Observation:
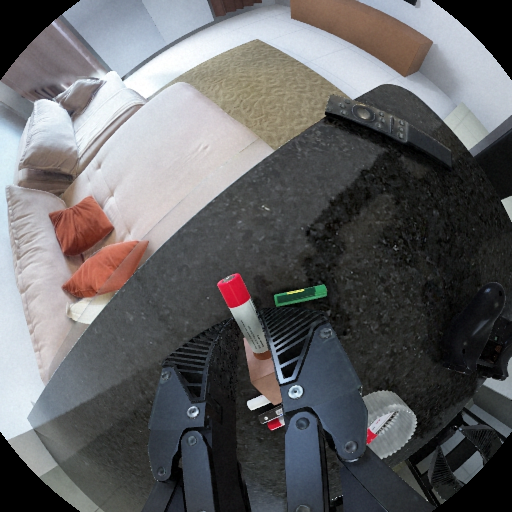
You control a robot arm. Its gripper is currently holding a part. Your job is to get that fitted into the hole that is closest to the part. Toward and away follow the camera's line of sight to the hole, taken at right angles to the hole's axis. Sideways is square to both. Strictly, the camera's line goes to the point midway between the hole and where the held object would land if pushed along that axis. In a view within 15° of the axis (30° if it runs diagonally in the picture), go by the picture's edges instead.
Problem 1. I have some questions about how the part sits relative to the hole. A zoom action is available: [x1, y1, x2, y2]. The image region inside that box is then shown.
[190, 290, 300, 400]
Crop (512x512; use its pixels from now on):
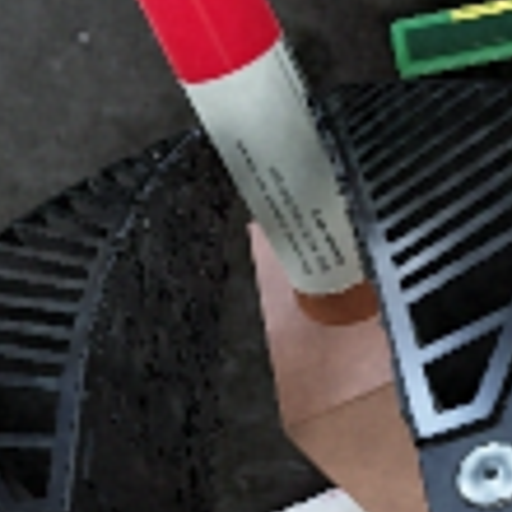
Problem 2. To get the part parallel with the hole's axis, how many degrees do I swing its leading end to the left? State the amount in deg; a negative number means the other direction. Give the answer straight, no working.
-6
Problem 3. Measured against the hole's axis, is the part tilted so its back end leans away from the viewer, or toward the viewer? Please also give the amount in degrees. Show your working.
If it were straight, the part would be seen about 49° from end-on
It's seen about 57° from end-on
Its back end leans 57 - 49 = 8° away from the viewer, so its leading end points toward the viewer
So: 8 deg away
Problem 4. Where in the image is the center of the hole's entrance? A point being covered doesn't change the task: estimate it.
x=359, y=268
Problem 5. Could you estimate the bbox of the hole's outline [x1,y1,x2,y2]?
[294, 214, 425, 325]
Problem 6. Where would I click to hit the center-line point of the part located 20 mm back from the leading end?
x=277, y=146
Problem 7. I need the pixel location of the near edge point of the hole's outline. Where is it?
x=389, y=308
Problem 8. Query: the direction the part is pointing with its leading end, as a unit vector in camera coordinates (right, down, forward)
[0.40, 0.90, 0.18]
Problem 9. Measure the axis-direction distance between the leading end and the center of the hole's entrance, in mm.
1.6
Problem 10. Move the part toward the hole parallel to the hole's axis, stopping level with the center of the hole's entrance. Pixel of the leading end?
x=343, y=268
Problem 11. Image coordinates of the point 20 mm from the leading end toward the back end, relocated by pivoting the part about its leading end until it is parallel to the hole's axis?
x=269, y=165
